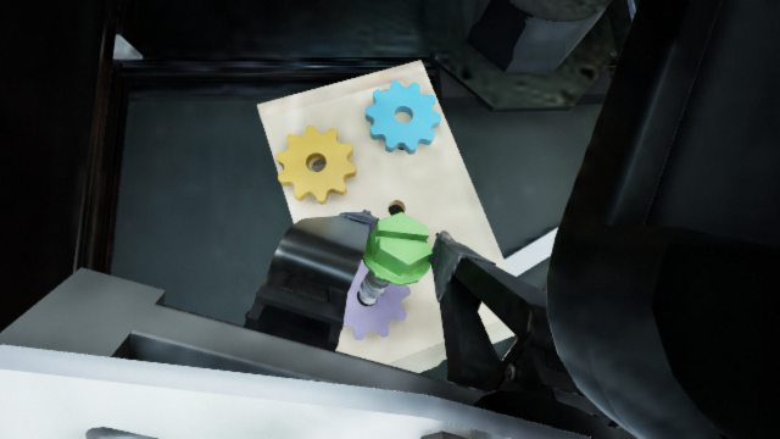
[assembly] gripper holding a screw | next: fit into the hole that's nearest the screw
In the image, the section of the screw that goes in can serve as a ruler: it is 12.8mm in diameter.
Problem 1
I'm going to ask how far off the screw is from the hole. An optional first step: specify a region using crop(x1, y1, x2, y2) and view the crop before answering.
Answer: crop(290, 230, 420, 360)
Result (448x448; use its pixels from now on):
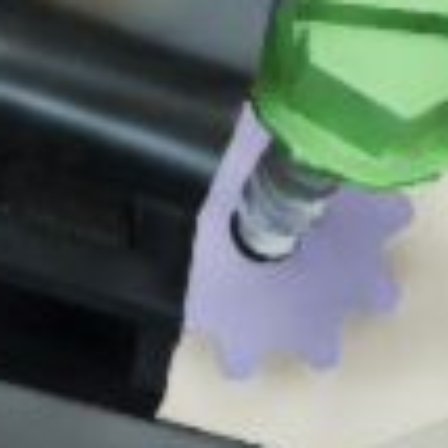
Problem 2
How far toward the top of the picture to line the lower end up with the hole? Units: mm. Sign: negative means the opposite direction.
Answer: 0.6
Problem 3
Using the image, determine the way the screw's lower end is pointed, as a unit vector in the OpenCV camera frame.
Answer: [-0.32, 0.57, 0.75]
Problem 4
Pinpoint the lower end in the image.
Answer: (269, 224)
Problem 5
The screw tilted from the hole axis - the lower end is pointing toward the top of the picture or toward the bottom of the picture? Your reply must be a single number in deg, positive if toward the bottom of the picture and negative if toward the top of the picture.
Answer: 23
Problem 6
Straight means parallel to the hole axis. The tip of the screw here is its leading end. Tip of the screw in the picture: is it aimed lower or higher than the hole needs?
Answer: lower
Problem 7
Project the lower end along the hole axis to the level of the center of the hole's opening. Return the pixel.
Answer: (266, 228)
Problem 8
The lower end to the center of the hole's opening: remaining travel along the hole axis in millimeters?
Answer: Hard to tell when looking along the axis: roughly 4 to 28 mm. A side view would help.
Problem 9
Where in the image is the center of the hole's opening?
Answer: (266, 225)
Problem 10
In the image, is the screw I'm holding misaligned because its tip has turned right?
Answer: No
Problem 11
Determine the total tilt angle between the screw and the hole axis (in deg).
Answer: 28 degrees
